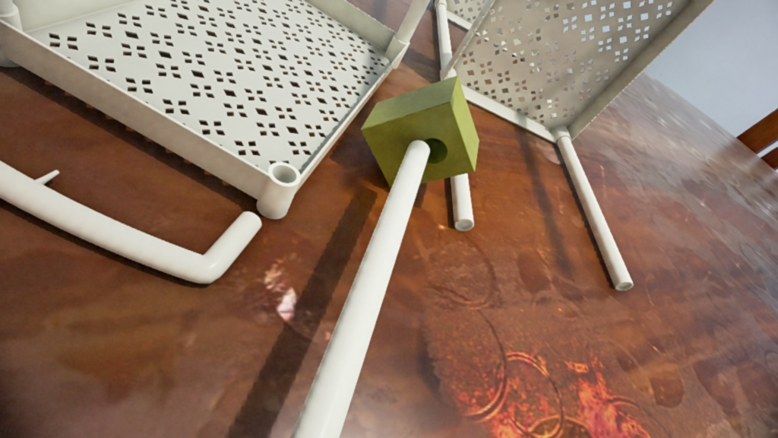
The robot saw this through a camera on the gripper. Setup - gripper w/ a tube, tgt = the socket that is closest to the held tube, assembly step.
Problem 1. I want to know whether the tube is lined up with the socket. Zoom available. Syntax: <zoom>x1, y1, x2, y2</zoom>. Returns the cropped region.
<zoom>370, 110, 470, 210</zoom>
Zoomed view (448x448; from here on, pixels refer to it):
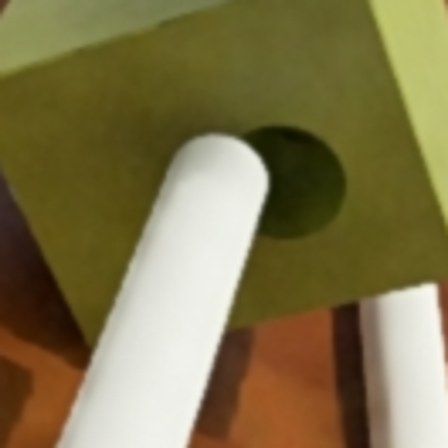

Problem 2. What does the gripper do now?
Move the tube 9.9 mm to the right and 2.3 mm away from the viewer. Then slide it straight in.

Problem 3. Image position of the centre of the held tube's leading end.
(218, 178)

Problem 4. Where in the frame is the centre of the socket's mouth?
(281, 183)

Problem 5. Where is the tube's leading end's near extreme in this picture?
(231, 136)

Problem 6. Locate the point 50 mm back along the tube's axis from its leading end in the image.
(152, 361)

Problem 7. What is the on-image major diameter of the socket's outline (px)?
129 px

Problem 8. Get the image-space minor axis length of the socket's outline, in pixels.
112 px

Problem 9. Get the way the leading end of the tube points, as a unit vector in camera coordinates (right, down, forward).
[0.24, -0.63, 0.74]

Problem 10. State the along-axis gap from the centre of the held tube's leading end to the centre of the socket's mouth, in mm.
8.0 mm

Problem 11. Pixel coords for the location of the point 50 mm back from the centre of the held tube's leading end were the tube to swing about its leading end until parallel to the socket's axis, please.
(153, 365)

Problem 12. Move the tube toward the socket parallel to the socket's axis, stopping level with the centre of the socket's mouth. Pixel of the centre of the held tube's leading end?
(227, 153)

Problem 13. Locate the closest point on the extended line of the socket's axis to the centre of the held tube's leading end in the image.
(273, 209)
